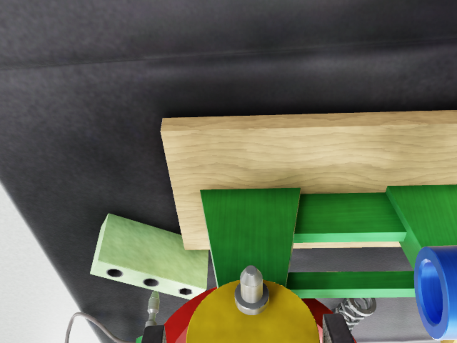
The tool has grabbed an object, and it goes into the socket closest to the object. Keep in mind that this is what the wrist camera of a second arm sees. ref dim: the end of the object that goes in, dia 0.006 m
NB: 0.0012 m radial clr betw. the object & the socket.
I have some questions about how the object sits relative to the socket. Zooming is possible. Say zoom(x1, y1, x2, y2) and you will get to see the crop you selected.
zoom(110, 243, 210, 343)
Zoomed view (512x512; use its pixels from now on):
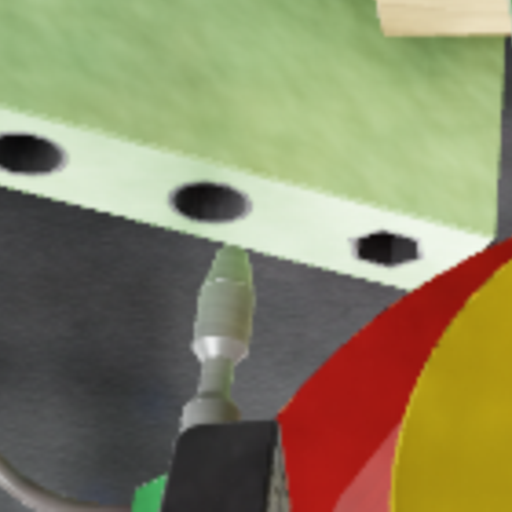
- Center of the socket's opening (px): (209, 202)
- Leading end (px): (233, 250)
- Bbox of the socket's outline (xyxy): [172, 183, 246, 221]
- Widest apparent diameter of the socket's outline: 74 px
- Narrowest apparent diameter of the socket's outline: 37 px
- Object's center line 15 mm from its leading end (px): (216, 377)
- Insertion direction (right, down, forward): [0.02, -0.73, 0.68]
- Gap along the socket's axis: 6 mm
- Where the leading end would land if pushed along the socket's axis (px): (239, 202)
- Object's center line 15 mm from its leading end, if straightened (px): (216, 377)
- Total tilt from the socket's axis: 0.5 degrees
